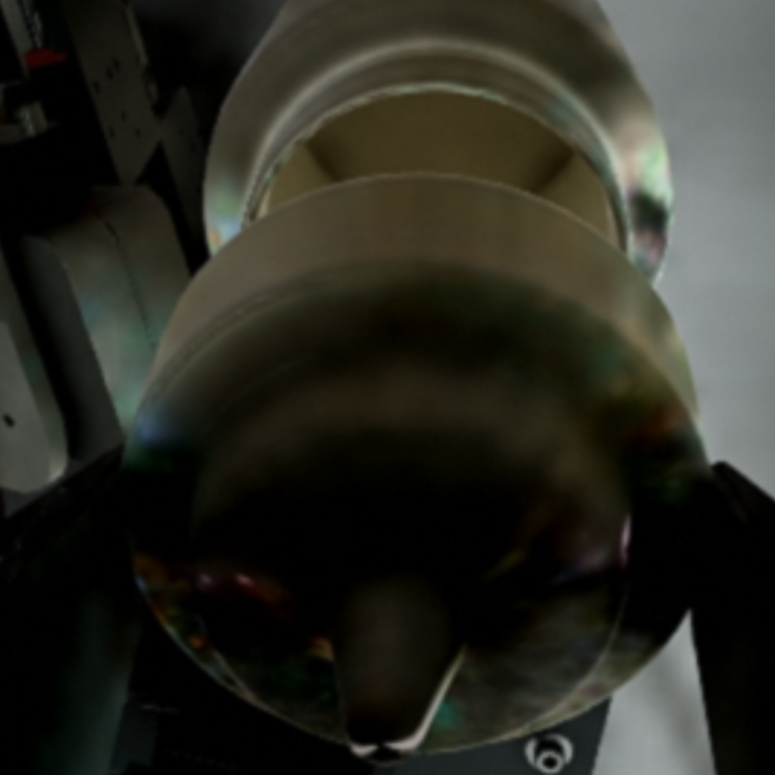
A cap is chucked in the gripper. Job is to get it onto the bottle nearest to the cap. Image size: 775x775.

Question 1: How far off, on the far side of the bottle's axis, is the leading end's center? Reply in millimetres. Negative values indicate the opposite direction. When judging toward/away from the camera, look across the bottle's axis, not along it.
3
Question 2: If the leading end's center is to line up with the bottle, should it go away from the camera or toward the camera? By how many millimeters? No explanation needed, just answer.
toward, 3 mm
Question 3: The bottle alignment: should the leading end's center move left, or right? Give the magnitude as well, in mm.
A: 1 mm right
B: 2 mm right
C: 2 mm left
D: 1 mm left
A
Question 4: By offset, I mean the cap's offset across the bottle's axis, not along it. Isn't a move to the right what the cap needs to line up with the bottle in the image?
Yes
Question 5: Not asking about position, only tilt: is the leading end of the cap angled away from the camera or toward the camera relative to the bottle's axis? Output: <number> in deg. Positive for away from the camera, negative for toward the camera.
-7
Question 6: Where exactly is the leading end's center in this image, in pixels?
(421, 416)
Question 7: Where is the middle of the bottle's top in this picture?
(434, 275)
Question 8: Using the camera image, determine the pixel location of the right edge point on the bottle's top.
(635, 284)
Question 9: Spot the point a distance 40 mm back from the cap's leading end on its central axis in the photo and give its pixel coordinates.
(403, 676)
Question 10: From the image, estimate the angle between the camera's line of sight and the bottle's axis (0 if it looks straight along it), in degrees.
21°
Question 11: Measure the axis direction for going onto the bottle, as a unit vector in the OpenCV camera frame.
[0.04, -0.35, 0.94]
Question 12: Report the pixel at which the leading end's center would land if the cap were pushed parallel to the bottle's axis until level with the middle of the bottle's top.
(427, 298)
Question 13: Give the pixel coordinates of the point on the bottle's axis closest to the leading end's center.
(430, 388)
